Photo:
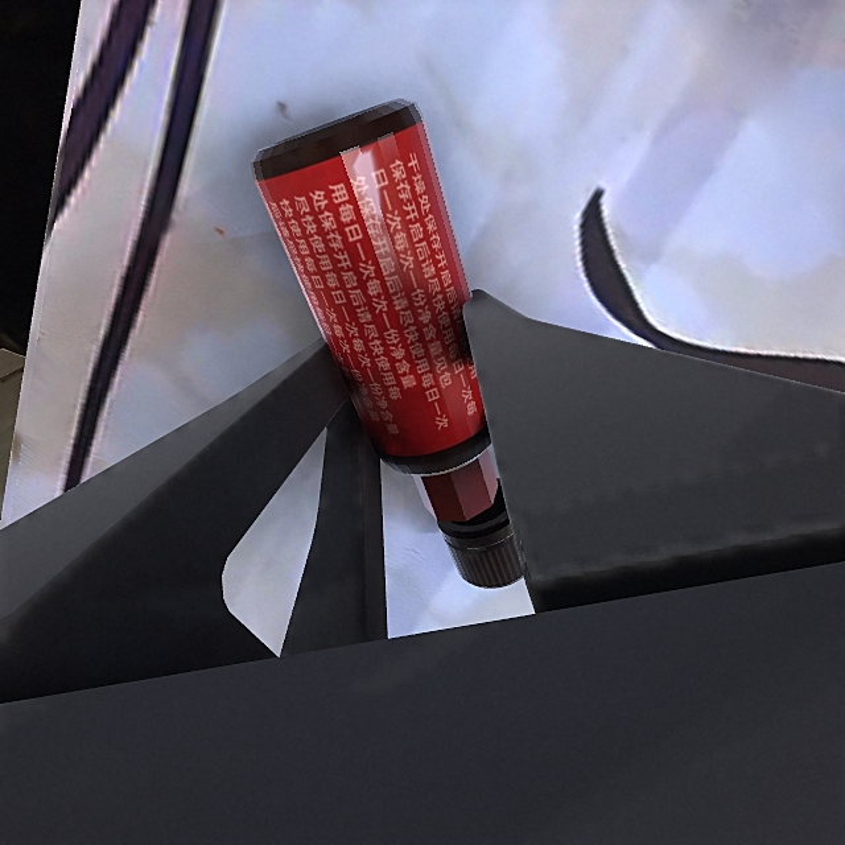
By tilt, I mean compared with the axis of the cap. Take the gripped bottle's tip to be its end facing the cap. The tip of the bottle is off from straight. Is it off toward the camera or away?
away

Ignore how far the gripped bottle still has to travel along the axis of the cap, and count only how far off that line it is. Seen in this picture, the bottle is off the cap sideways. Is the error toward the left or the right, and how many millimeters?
Toward the left, 2.7 mm

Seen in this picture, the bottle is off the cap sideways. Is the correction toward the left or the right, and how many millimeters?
Toward the right, 2.7 mm

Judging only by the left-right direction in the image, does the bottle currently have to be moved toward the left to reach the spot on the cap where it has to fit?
No

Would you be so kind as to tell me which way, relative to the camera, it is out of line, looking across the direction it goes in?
Toward the camera
